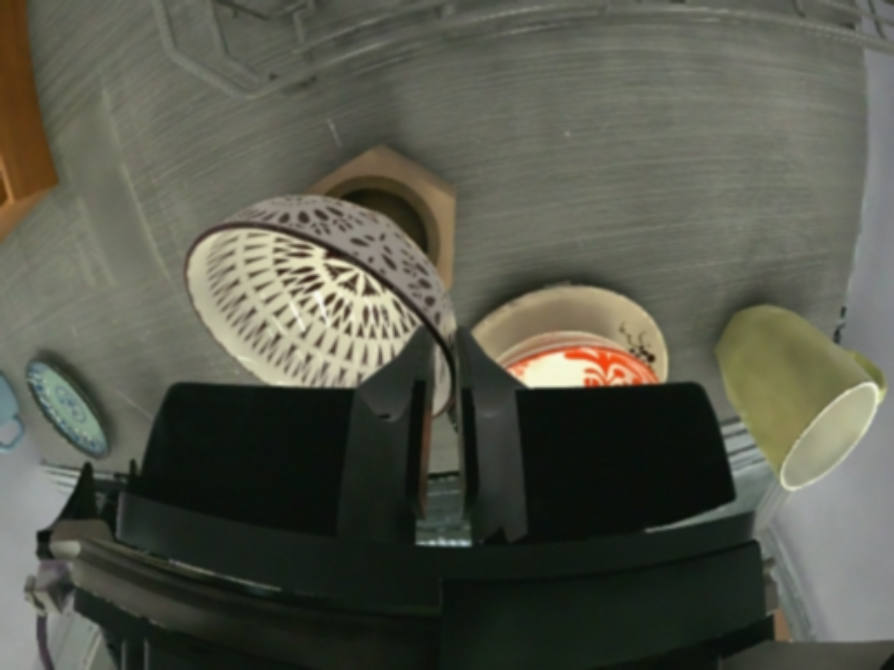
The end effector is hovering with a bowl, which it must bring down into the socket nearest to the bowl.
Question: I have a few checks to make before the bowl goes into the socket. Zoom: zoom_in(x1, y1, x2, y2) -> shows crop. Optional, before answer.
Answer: zoom_in(200, 100, 510, 410)
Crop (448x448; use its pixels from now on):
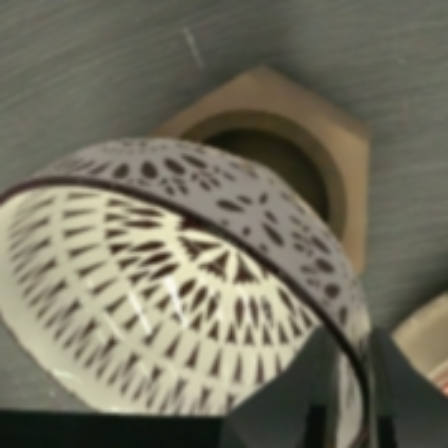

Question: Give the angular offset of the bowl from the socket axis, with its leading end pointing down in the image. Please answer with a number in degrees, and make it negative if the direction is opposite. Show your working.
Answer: Leading end at [240, 215]
50 mm back along its center line: [169, 331]
If it were straight, that would be at [196, 282]
The difference has a component of 57.6 px down in the image
At about 3.48 px/mm, that's 57.6 / 3.48 = 16.6 mm
Its rear end leans asin(16.6 / 50) = 19° that way, so its leading end points up in the image
Final answer: -19

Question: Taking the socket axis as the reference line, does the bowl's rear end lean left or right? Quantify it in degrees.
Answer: 13° left

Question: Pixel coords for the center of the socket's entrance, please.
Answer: [247, 207]

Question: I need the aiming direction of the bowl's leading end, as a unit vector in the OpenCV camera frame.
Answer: [0.26, -0.76, 0.60]

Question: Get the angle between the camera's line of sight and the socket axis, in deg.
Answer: 22

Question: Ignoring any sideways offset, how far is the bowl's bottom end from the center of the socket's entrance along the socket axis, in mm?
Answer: 10.0 mm

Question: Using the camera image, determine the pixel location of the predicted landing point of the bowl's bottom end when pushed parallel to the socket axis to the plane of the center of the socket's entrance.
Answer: [247, 205]
